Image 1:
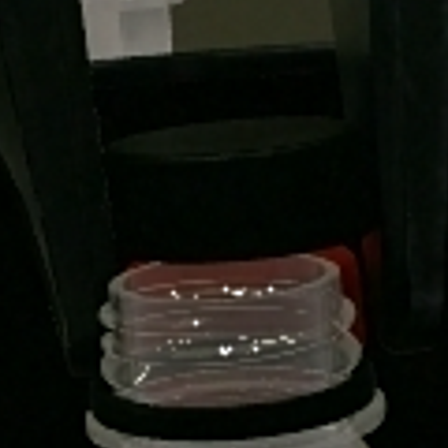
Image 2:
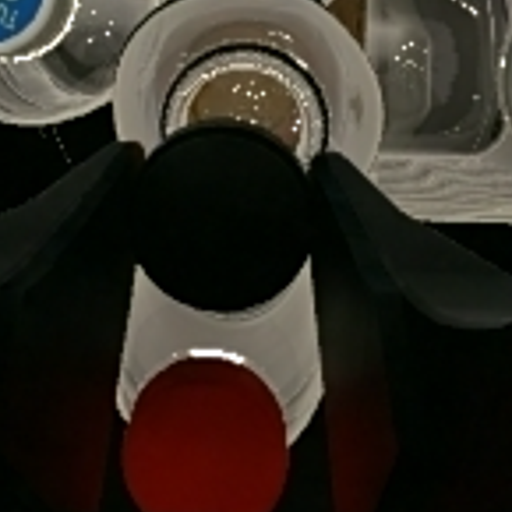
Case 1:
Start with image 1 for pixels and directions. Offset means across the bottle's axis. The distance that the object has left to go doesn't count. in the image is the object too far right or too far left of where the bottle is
too far right
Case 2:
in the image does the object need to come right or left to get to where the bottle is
left
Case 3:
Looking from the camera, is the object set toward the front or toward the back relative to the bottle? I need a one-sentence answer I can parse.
It is set toward the back.
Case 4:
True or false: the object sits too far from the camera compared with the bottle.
True
